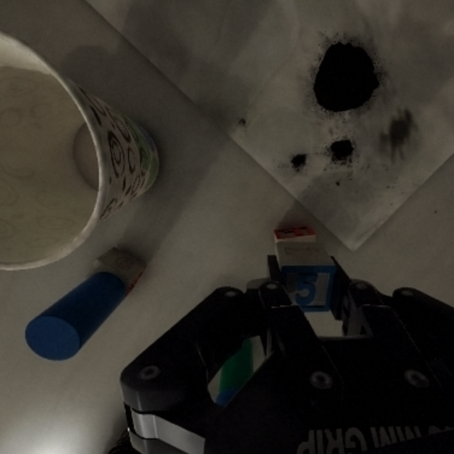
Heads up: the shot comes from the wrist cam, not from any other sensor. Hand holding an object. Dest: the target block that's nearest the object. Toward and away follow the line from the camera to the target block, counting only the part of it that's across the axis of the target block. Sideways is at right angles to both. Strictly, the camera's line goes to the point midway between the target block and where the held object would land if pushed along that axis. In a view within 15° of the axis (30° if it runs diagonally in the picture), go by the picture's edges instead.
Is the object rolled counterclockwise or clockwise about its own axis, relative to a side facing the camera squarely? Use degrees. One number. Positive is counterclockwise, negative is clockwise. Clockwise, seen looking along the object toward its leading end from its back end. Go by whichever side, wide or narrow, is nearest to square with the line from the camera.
-21
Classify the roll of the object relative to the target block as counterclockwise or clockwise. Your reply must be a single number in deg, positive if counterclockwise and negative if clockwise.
-8
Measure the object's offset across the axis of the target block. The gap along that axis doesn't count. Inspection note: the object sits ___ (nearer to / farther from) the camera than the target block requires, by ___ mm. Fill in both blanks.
Nearer to, 8 mm
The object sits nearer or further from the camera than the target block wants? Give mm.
Nearer, 8 mm.
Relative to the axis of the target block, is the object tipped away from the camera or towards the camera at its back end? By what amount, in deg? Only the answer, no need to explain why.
7° away
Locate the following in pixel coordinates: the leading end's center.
[297, 263]
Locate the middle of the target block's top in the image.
[298, 256]
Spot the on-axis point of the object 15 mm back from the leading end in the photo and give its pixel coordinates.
[301, 275]
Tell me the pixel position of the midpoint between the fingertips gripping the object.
[298, 270]
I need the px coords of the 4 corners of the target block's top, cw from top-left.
[276, 239], [316, 234], [319, 272], [280, 277]
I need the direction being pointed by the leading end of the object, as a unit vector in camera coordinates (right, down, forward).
[-0.05, -0.41, 0.91]
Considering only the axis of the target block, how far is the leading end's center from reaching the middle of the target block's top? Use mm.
30 mm
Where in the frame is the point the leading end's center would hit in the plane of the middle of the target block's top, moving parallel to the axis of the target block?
[290, 248]
